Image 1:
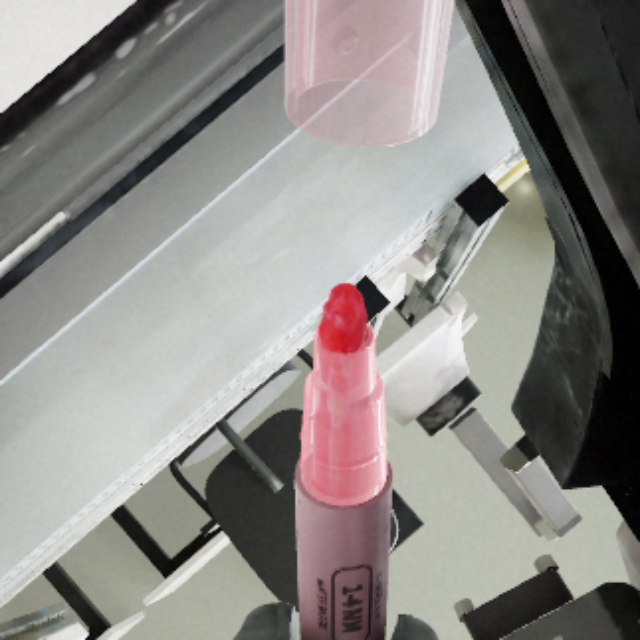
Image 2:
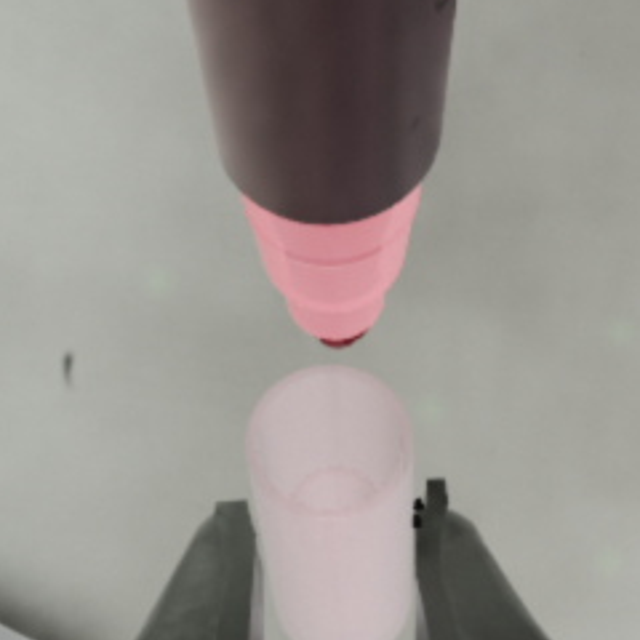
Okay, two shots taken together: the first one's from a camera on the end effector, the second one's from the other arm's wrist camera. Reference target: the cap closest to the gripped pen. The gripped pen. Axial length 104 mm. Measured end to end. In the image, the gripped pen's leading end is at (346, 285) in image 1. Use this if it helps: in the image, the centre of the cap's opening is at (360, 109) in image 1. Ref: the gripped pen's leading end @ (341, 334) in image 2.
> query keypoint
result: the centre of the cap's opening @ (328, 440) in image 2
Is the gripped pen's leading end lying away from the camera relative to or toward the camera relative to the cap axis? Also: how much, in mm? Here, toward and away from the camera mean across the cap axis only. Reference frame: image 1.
1.5 mm toward
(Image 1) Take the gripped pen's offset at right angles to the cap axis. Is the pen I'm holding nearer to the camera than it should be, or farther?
It's nearer than it should be.
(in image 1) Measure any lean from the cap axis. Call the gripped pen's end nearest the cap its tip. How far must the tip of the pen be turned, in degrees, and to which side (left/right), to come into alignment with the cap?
3 degrees, right
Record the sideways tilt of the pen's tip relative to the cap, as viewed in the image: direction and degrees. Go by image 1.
Left, 3°
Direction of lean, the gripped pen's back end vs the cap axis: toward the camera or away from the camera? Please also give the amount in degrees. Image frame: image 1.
1 deg away
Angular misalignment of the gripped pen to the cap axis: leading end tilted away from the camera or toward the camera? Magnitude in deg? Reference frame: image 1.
1 deg toward
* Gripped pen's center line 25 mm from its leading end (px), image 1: (344, 467)
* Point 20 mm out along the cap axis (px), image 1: (345, 305)
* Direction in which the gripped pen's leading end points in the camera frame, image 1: [-0.02, -0.68, -0.74]
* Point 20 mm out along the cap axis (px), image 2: (317, 320)
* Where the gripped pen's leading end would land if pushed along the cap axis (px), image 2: (347, 432)
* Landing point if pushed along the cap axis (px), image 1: (358, 118)
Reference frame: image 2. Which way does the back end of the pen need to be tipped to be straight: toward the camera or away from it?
The back end needs to be tipped away from the camera.
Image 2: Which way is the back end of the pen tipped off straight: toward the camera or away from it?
The back end is tipped toward the camera.
